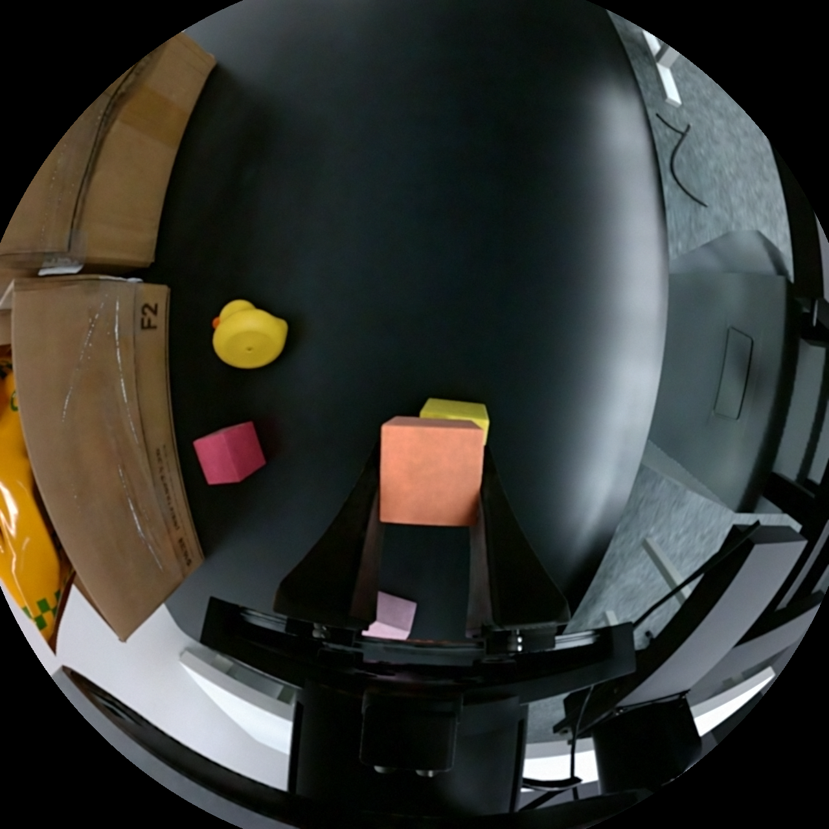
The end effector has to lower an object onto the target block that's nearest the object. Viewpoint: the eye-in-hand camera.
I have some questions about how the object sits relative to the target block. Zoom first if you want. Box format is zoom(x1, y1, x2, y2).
zoom(330, 370, 520, 560)
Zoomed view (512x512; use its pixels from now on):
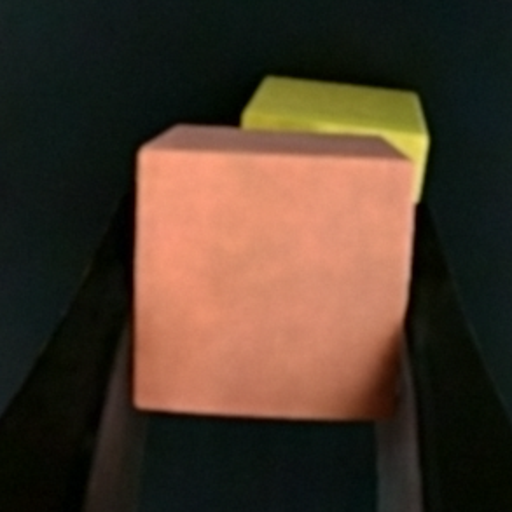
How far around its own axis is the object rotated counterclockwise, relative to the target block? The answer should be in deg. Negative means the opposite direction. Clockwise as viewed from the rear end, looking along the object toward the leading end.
4
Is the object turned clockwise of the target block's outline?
No.
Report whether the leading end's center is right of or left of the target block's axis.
Left
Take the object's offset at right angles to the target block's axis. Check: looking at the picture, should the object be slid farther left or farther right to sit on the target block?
Farther right
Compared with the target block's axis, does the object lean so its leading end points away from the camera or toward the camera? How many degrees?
11° away
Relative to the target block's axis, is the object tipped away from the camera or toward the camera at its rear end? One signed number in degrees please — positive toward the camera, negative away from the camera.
11
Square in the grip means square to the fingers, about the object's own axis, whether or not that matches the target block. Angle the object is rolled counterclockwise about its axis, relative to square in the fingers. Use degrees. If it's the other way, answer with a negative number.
0
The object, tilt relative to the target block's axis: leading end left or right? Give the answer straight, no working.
Left
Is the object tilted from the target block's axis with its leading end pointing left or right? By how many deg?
4° left
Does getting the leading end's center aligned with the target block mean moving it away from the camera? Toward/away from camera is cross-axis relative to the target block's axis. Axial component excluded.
Yes
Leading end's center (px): (274, 234)
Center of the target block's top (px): (323, 210)
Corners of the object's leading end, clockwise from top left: (173, 125), (384, 133), (370, 337), (168, 327)
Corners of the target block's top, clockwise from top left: (239, 110), (429, 134), (400, 303), (224, 279)
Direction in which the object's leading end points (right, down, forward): [0.06, -0.08, 1.00]
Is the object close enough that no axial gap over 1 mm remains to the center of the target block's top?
No
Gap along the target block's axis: 19.1 mm
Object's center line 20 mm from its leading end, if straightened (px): (258, 286)
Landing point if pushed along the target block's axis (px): (285, 196)
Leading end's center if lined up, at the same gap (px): (316, 250)
